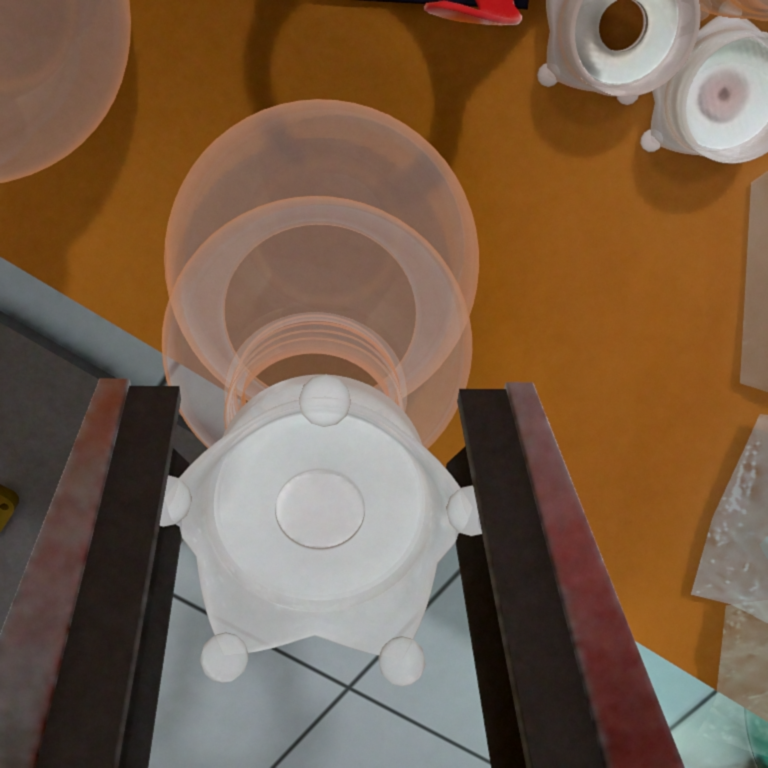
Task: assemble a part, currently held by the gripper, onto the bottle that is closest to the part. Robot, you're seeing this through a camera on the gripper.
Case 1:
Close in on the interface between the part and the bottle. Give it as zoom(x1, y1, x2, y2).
zoom(90, 210, 530, 650)
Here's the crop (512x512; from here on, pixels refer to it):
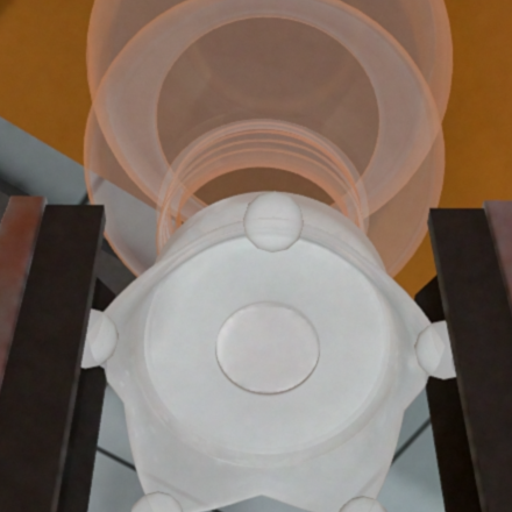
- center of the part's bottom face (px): [269, 308]
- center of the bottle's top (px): [260, 249]
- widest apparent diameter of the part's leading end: 245 px
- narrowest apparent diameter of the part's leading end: 224 px
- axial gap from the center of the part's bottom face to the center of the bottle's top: 2.3 cm
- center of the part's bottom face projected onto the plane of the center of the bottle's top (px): [272, 239]
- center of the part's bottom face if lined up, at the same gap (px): [256, 317]

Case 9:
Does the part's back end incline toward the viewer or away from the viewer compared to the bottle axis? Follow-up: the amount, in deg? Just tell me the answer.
toward, 9°

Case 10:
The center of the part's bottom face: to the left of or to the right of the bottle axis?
right

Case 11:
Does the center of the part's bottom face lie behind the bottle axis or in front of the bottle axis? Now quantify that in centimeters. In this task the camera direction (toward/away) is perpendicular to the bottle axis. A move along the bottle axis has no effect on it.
in front, 0.2 cm

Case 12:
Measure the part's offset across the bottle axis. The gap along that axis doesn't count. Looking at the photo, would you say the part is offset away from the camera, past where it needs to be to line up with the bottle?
No
